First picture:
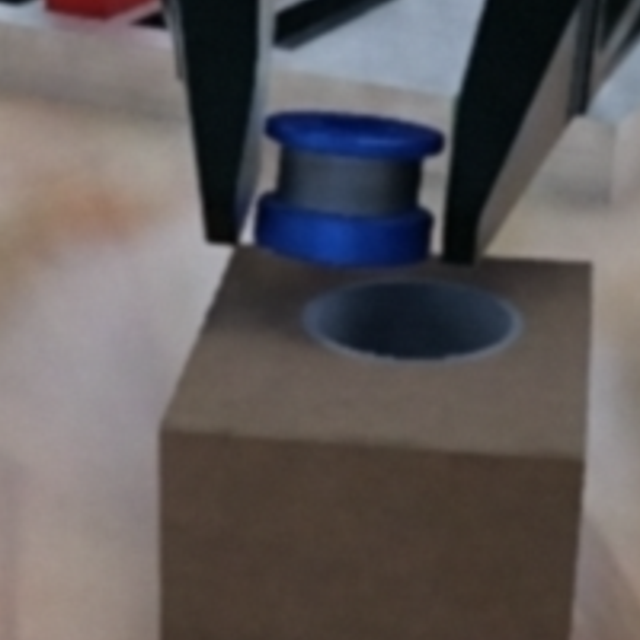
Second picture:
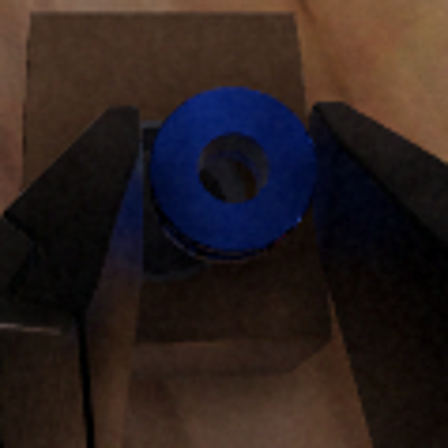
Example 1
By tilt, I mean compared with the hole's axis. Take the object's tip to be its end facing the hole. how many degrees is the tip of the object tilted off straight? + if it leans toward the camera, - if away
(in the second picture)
-11.2°
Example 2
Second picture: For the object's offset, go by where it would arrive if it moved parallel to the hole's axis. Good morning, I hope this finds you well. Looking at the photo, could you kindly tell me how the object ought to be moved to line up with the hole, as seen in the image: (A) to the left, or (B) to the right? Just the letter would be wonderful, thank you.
A
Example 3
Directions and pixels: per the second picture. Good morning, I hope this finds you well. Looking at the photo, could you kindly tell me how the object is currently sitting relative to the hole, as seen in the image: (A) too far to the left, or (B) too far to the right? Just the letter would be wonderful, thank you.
B
